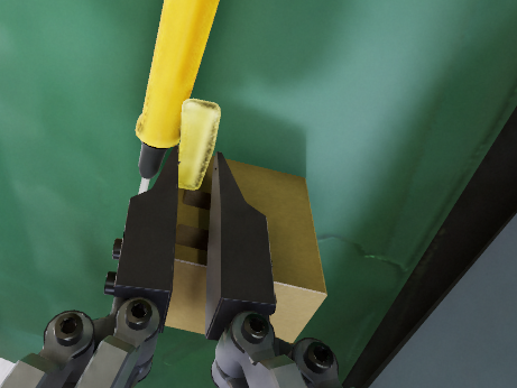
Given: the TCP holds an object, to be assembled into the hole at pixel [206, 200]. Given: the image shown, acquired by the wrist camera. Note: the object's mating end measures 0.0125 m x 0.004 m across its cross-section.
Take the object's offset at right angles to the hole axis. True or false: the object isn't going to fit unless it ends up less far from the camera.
True
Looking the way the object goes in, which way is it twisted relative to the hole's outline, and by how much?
Counterclockwise, 8°
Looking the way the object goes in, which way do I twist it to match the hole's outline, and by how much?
Clockwise, 8°
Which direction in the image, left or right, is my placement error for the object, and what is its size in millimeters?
Left, 9.4 mm
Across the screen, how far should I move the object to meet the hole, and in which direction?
9.4 mm to the right
